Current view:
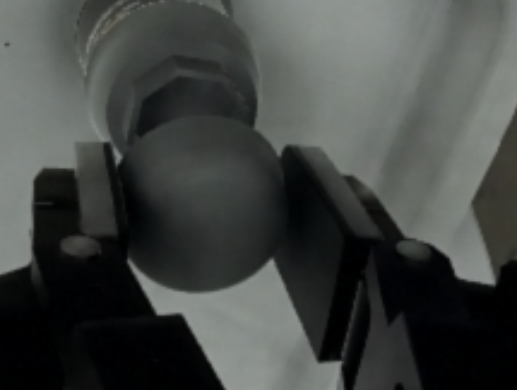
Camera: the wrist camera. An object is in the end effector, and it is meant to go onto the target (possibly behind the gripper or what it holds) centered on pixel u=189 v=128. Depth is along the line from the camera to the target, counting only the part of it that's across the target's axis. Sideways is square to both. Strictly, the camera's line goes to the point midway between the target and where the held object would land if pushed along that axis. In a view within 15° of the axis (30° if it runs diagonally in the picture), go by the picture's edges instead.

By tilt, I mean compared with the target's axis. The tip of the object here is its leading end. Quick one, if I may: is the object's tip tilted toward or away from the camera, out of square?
Toward
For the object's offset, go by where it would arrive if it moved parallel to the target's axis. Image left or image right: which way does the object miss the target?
Image left
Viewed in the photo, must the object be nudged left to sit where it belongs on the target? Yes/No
No
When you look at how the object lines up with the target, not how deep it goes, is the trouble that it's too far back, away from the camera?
Yes
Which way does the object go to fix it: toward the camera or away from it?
Toward the camera, 2.5 mm.
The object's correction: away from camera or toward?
Toward the camera.
